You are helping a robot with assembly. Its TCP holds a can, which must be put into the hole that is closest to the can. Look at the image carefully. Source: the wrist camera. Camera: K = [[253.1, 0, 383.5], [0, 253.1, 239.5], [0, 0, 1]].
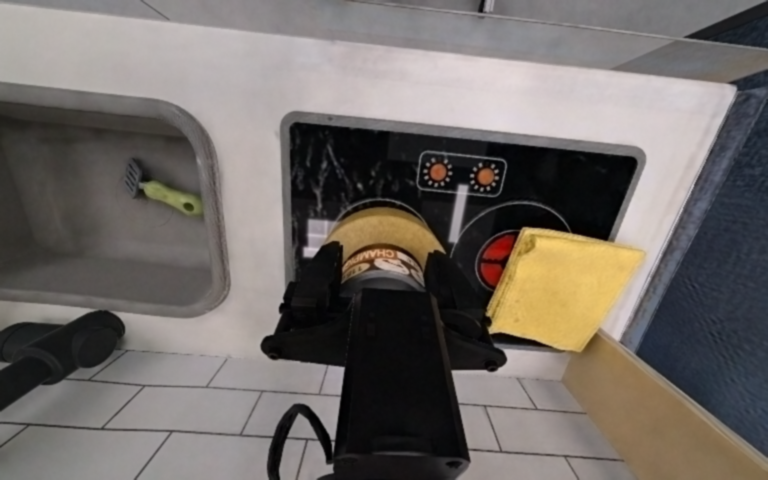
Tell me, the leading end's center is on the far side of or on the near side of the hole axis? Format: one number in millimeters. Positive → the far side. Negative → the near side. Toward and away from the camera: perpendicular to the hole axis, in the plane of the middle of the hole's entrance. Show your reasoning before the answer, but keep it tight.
Leading end at [380, 286], hole at [381, 284]
Gap along the axis ≈ 5.8 mm
Pushed straight in, it lands at [380, 283]
Its miss has a component of 1.1 px to the near side
Scale that way ≈ 1.19 px/mm
Offset = 1.1 / 1.19 = 0.9 mm
Answer: -0.9
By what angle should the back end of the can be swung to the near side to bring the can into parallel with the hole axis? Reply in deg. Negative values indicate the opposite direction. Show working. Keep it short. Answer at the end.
Leading end at [380, 286]
10 mm back along its center line: [380, 295]
If it were straight, that would be at [380, 293]
The difference has a component of 1.8 px to the far side
At about 1.28 px/mm, that's 1.8 / 1.28 = 1.4 mm
Its back end leans asin(1.4 / 10) = 8° that way, so its leading end points to the near side
Answer: 8
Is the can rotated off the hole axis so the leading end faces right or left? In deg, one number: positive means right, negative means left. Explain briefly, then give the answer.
Leading end at [380, 286]
10 mm back along its center line: [380, 295]
If it were straight, that would be at [380, 293]
The difference has a component of 0.2 px right
At about 1.44 px/mm, that's 0.2 / 1.44 = 0.1 mm
Its back end leans asin(0.1 / 10) = 1° that way, so its leading end points left
Answer: -1
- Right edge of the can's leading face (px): [424, 286]
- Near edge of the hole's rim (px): [382, 243]
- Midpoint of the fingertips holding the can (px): [385, 257]
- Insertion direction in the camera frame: [0.00, -0.31, 0.95]
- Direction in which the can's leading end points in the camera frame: [-0.02, -0.44, 0.90]
